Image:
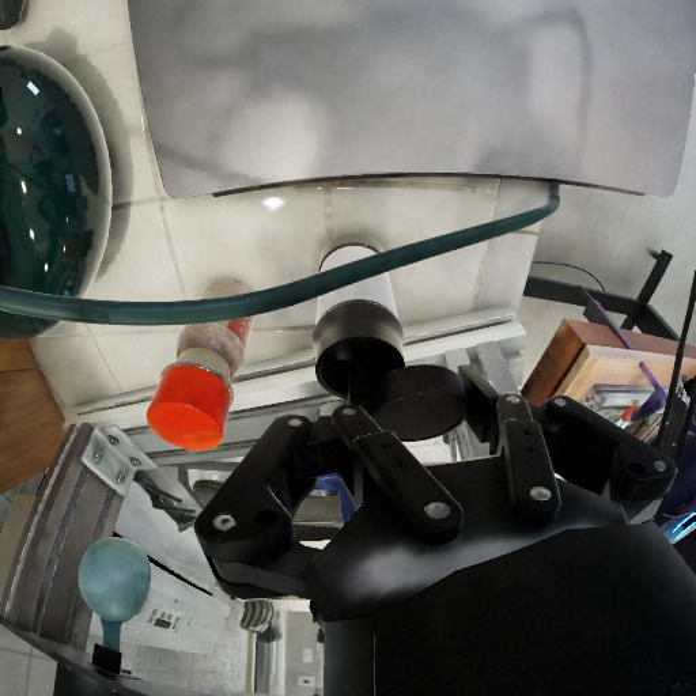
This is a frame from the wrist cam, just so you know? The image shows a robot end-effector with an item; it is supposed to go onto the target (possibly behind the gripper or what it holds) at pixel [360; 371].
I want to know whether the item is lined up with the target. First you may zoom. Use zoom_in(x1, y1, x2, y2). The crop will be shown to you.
zoom_in(290, 270, 570, 550)
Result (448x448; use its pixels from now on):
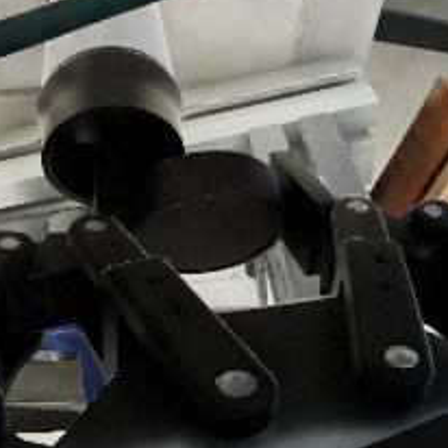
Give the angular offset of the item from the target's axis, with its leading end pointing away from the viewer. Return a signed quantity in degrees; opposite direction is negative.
-8
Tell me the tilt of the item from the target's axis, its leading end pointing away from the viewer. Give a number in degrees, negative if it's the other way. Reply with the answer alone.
-8
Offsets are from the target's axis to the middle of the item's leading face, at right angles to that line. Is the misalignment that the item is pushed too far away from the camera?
Yes
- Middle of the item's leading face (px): (200, 197)
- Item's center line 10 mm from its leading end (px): (204, 227)
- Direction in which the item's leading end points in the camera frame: [-0.02, -0.76, 0.65]
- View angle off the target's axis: 45 deg
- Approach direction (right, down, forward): [-0.03, -0.66, 0.75]
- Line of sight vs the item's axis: 58 deg
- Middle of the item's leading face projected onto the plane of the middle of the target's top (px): (197, 181)
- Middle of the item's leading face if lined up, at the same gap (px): (114, 177)
